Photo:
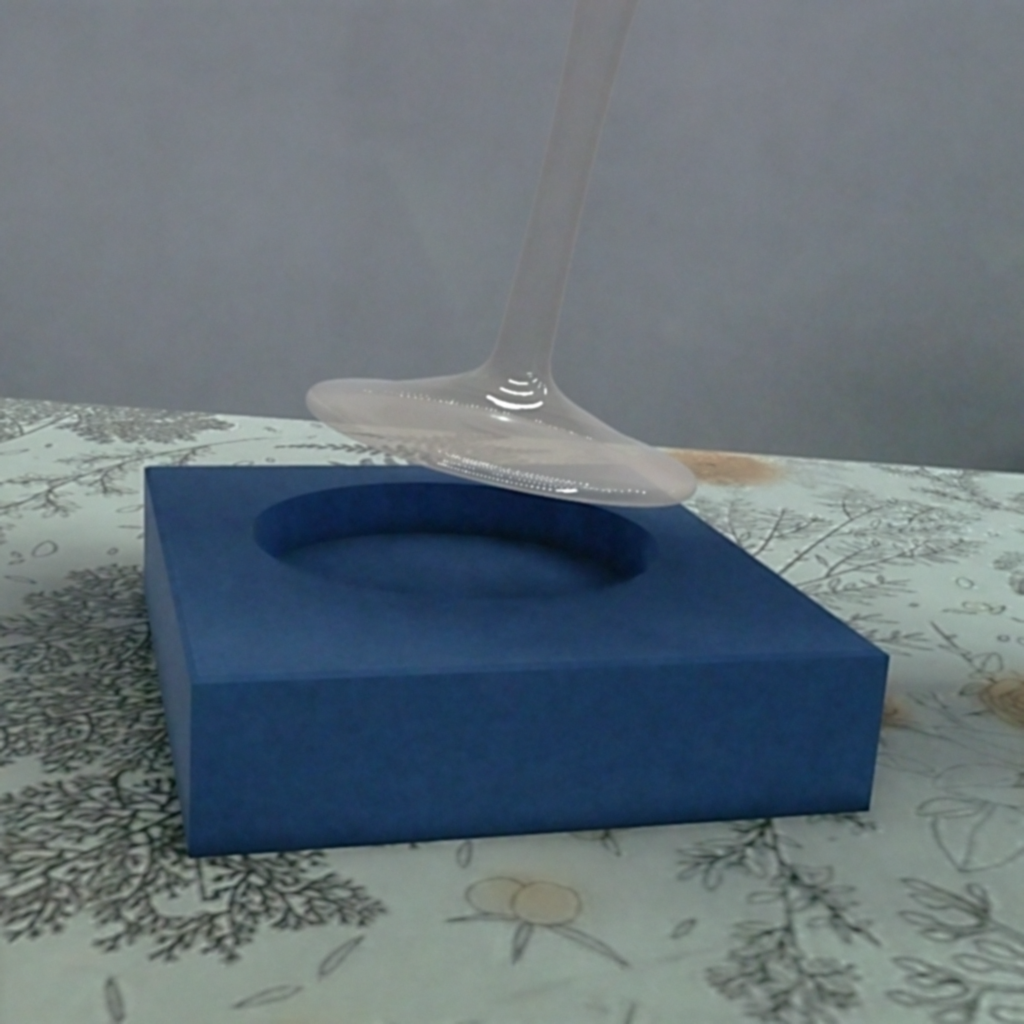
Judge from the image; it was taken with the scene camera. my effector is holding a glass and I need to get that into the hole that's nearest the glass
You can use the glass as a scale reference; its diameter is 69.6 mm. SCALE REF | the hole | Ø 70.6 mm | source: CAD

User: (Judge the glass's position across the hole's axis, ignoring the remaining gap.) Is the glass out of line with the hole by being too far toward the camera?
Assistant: No
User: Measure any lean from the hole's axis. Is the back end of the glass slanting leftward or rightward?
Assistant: It slants rightward.
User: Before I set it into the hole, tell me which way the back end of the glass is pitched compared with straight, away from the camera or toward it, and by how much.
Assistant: Away from the camera by 2°
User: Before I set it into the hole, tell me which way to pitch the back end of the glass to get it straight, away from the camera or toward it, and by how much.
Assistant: Toward the camera by 2°
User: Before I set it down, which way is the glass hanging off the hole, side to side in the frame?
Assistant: Right
